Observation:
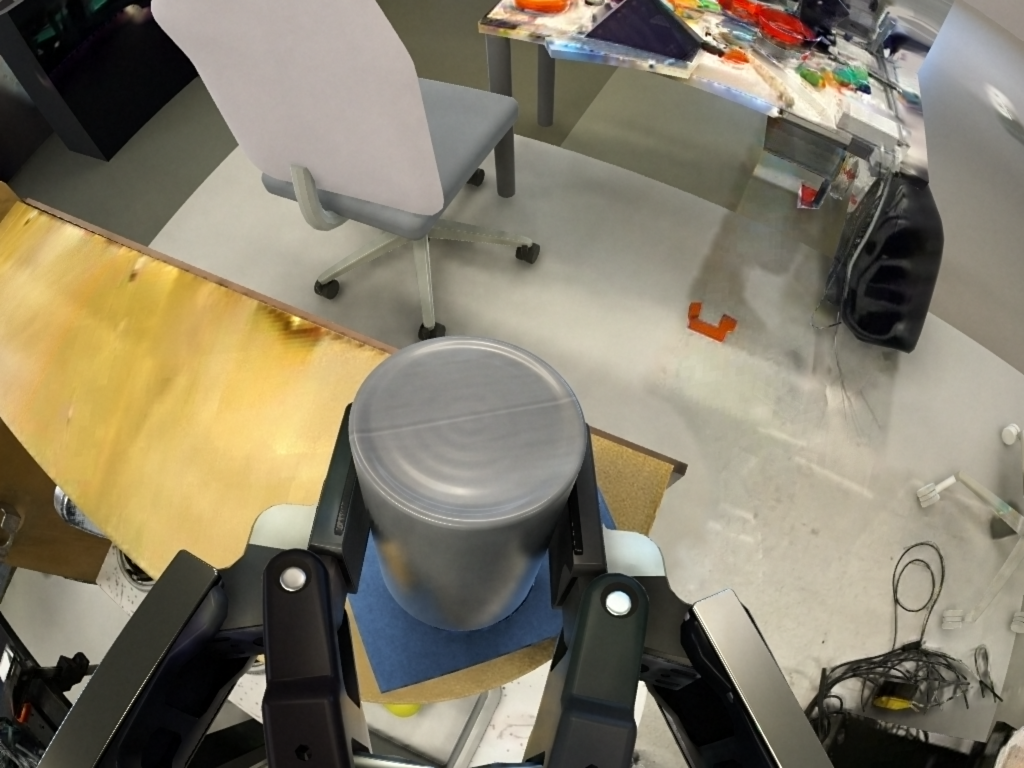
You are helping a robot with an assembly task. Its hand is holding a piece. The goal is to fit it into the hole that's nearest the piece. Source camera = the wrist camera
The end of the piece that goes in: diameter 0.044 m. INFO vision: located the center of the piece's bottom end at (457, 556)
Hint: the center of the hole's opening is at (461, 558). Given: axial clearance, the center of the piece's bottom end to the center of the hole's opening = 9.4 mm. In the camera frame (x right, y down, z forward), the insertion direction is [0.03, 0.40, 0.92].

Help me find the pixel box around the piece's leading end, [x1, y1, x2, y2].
[380, 489, 535, 631]

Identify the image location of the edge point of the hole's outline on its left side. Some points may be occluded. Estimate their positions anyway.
(387, 555)

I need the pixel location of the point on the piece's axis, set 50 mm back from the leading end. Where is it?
(468, 456)

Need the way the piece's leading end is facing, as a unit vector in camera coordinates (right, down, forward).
[-0.13, 0.67, 0.73]

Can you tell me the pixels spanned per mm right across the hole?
3.4

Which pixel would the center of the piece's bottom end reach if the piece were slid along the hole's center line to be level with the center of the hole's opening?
(462, 558)

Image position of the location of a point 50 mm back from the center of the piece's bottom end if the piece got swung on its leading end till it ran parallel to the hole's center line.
(422, 534)

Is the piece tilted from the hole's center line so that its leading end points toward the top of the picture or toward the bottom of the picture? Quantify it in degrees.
down, 19 degrees

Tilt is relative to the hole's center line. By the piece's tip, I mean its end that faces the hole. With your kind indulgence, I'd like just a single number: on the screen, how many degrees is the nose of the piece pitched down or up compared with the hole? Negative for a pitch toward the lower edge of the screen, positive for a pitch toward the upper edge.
-19°

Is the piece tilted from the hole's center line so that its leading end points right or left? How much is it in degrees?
left, 9 degrees

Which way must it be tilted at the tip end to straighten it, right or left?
right
